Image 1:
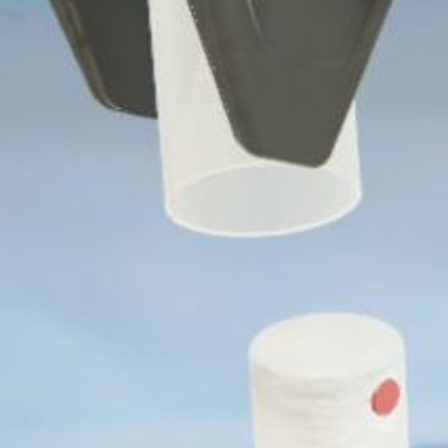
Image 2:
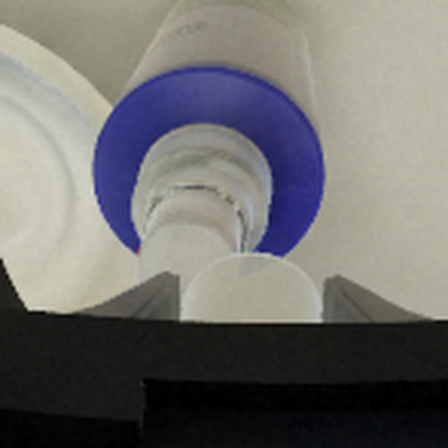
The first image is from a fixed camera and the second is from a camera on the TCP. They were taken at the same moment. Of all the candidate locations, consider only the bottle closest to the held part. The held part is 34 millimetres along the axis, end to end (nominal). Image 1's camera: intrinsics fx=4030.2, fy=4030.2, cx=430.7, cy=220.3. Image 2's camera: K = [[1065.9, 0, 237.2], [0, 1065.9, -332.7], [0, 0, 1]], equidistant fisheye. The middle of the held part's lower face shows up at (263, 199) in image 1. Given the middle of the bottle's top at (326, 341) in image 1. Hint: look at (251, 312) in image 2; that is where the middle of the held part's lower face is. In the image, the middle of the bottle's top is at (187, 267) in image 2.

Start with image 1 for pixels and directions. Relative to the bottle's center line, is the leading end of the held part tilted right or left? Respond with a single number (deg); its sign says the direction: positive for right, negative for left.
1
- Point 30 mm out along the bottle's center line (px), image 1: (310, 90)
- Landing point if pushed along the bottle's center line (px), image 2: (253, 279)
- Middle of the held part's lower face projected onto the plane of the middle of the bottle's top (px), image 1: (270, 309)
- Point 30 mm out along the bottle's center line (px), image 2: (171, 344)
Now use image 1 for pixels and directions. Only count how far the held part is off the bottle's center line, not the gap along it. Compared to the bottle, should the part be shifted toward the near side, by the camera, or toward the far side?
Toward the near side, 9.7 mm.
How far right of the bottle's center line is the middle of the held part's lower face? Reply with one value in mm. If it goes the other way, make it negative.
-6.0
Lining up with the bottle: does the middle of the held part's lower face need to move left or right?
Right
